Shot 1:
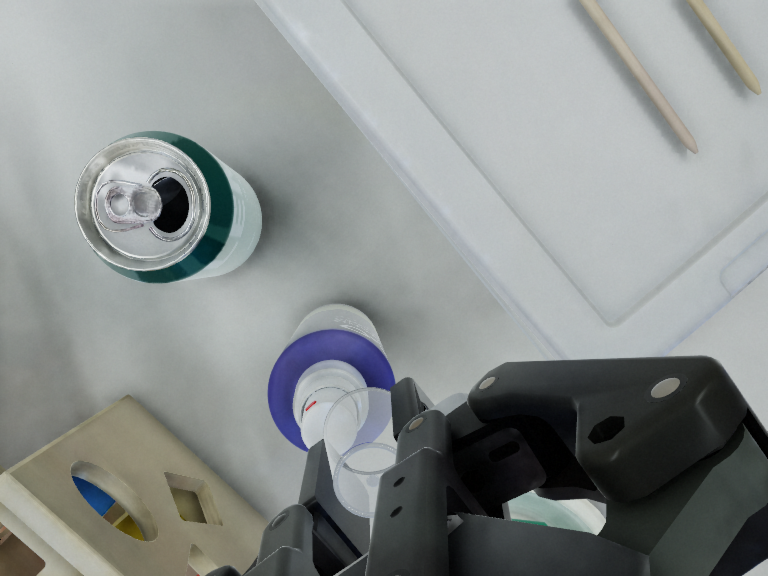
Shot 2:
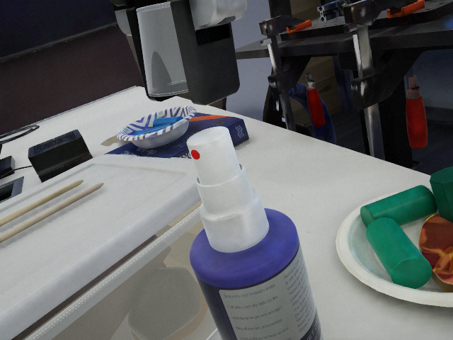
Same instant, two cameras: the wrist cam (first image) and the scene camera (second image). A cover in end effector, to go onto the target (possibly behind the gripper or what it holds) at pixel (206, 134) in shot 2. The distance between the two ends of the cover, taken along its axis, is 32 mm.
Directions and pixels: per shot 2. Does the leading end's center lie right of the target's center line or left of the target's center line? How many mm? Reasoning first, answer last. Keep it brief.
Leading end at x=179, y=88, target at x=206, y=134
Gap along the axis ≈ 18.7 mm
Pushed straight on, it lands at x=194, y=130
Its miss has a component of 10.4 px left
Scale that way ≈ 2.42 px/mm
Offset = 10.4 / 2.42 = 4.3 mm
Final answer: left, 4.3 mm

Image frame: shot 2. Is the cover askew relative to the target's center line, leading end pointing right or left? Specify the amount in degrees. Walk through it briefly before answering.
Leading end at x=179, y=88
30 mm back along its center line: x=161, y=8
If it were straight, that would be at x=153, y=11
The difference has a component of 8.9 px right
At about 2.66 px/mm, that's 8.9 / 2.66 = 3.3 mm
Its tail end leans asin(3.3 / 30) = 6° that way, so its leading end points left
Final answer: left, 6°

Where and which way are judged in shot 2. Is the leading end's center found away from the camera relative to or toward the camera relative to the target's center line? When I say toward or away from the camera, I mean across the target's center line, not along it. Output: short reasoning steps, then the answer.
Shot 2: leading end at x=179, y=88, target at x=206, y=134
Shot 1: leading end at x=369, y=430, target at x=329, y=430
Let g be the gap along the axis, d the offset away from shot 2's camera, and s the offset to the right in shot 2
s ≈ -4.3 mm
In shot 2 it looks 21.4 mm out along the axis: 0.96 g + 0.29 d = 21.4
In shot 1 it looks 11.3 mm across the axis (right is positive): 0.99 d + 0.13 s = 11.3
Solving: g = 18.7 mm, d = 12.0 mm
Final answer: away

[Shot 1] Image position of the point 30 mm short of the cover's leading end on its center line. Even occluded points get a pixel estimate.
x=373, y=478

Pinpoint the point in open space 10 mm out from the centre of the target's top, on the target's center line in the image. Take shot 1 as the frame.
x=328, y=439

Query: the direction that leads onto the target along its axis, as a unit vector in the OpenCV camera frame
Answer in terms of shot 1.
[-0.06, -0.05, 1.00]

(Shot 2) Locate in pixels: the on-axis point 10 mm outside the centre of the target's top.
x=199, y=111

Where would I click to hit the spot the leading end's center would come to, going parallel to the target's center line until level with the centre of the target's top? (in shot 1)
x=367, y=414
